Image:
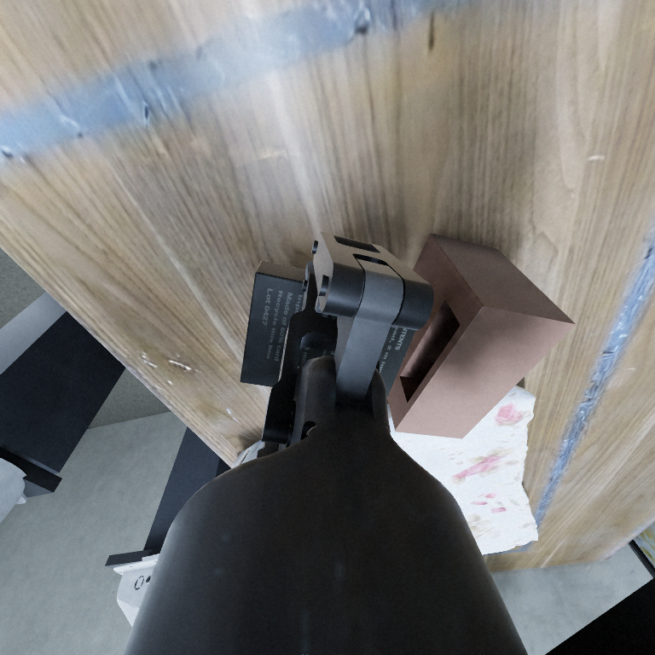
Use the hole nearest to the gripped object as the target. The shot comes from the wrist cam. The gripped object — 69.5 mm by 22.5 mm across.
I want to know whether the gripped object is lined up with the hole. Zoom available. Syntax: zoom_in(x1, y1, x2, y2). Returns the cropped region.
zoom_in(190, 180, 520, 510)
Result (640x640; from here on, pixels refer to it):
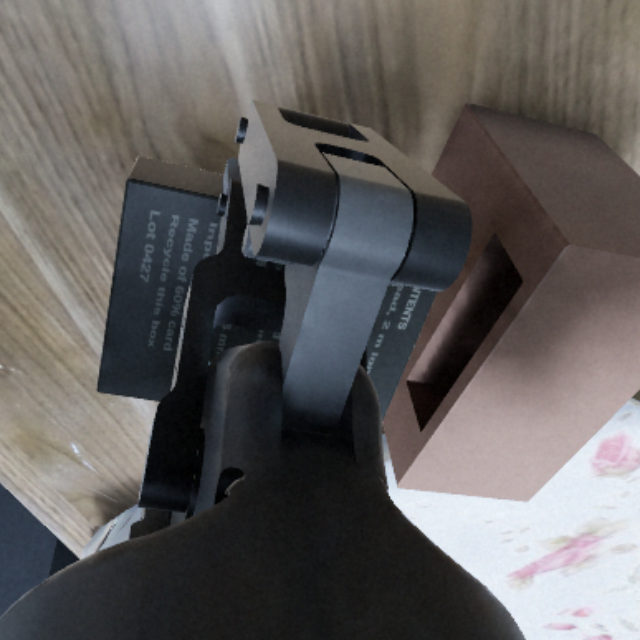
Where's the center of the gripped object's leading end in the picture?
(403, 330)
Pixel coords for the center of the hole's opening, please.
(455, 338)
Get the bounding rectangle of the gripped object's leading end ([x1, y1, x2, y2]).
[363, 219, 457, 435]
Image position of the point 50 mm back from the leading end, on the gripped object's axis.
(253, 302)
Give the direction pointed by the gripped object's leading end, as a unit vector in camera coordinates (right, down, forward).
[0.97, 0.18, 0.16]
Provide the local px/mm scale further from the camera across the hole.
1.5
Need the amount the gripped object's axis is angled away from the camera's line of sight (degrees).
67 degrees
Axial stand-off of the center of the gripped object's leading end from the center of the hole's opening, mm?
19.4 mm
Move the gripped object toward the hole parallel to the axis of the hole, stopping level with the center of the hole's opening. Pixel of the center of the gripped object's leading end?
(458, 339)
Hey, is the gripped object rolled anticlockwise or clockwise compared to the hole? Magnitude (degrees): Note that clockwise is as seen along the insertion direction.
anticlockwise, 12 degrees
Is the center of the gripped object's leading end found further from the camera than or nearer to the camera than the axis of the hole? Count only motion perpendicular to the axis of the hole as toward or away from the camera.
nearer
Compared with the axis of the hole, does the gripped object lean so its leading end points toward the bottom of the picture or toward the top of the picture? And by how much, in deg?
down, 1 degree
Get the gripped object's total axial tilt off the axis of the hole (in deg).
2 degrees
